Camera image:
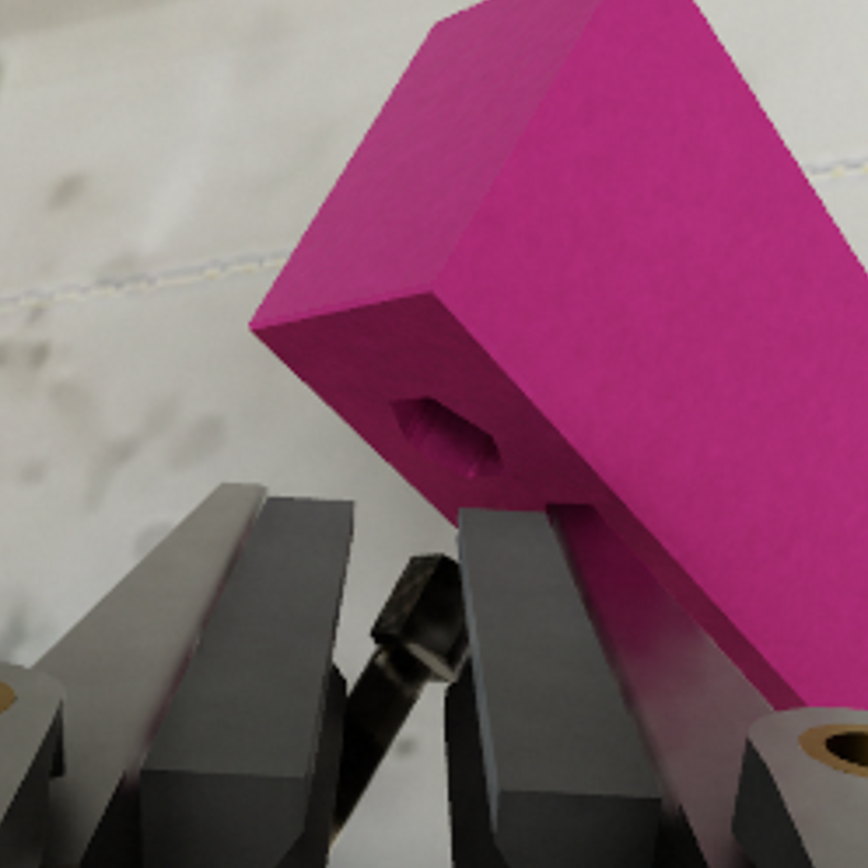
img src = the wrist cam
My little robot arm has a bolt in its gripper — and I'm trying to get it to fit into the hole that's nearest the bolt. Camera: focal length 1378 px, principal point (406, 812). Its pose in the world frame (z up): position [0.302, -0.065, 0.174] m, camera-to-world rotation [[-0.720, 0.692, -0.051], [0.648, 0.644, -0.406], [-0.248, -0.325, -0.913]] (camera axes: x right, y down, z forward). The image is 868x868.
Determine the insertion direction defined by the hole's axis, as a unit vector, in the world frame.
[-0.95, -0.32, 0.00]

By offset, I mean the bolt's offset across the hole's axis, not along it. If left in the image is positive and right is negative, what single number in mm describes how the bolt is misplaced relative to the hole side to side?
-6.9 mm

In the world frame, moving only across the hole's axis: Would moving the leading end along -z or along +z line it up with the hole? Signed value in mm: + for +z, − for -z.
+1.4

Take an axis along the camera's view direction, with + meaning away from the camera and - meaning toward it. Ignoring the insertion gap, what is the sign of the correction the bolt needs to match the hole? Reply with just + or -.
+

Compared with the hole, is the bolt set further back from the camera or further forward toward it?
Further forward

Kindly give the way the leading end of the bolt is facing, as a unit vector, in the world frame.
[-0.94, -0.35, -0.05]

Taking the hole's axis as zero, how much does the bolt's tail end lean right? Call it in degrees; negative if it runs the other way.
0

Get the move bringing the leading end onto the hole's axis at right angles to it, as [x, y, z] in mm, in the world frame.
[2.3, -6.7, 1.4]
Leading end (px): (455, 579)
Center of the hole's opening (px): (448, 438)
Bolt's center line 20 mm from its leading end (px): (351, 766)
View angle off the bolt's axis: 67°
